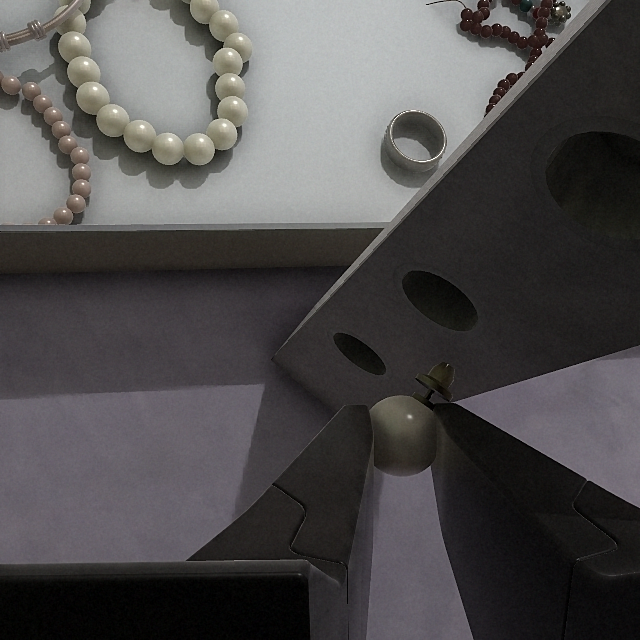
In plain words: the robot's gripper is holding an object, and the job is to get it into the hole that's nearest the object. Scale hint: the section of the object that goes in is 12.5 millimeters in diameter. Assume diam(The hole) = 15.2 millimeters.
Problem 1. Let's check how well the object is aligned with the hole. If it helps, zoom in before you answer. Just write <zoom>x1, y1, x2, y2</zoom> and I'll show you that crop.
<zoom>330, 210, 640, 520</zoom>
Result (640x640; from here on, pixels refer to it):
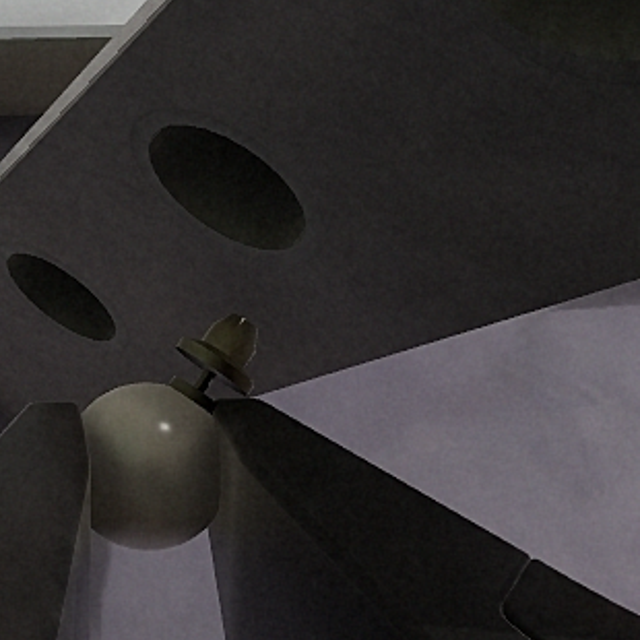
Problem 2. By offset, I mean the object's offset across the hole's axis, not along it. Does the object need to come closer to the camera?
No.
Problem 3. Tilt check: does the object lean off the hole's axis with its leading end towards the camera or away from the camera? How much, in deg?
Towards, 16.7°
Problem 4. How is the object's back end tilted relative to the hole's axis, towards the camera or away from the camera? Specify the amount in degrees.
Away, 16.7°
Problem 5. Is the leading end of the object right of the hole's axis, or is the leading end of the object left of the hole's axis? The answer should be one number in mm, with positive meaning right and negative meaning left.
7
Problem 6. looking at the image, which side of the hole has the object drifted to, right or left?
right
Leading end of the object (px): (246, 319)
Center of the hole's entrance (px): (225, 189)
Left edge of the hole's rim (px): (150, 138)
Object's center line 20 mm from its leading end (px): (103, 529)
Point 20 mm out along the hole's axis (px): (92, 372)
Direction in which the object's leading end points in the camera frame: [0.57, -0.81, 0.08]
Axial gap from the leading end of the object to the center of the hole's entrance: 10 mm
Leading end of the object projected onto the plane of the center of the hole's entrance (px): (306, 231)
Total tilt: 16.8°
